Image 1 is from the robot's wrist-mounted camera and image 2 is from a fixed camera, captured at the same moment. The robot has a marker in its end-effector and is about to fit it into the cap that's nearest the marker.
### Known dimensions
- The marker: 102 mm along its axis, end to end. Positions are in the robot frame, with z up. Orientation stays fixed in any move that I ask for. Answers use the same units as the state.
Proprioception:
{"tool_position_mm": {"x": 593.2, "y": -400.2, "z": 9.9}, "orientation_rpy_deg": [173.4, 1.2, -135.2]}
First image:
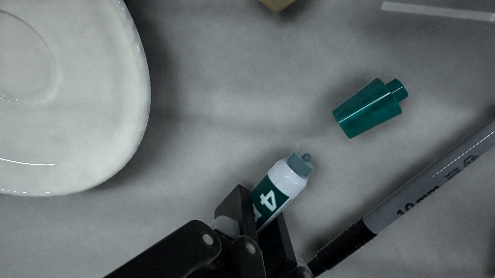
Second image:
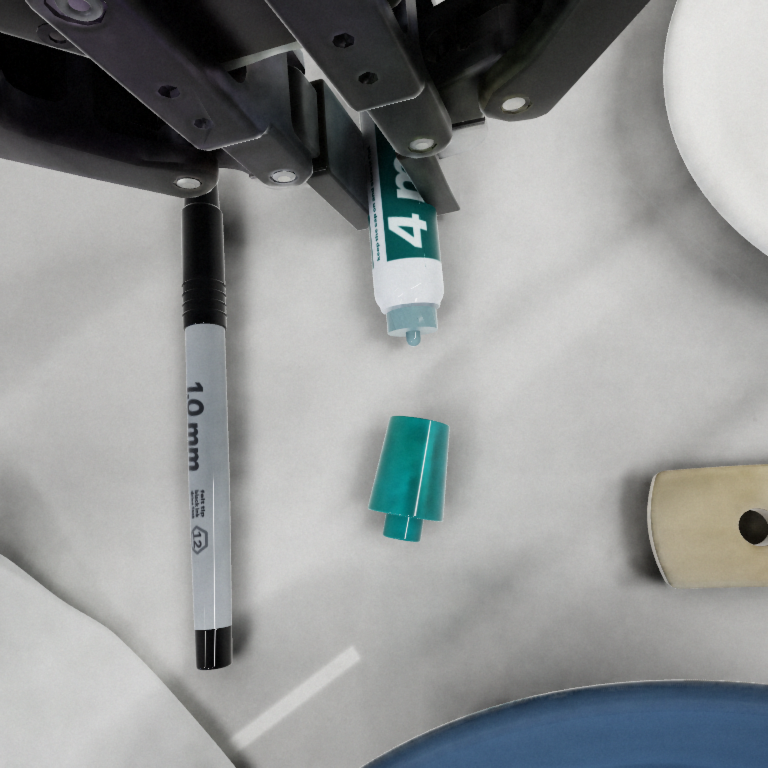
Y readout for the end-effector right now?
-400.2
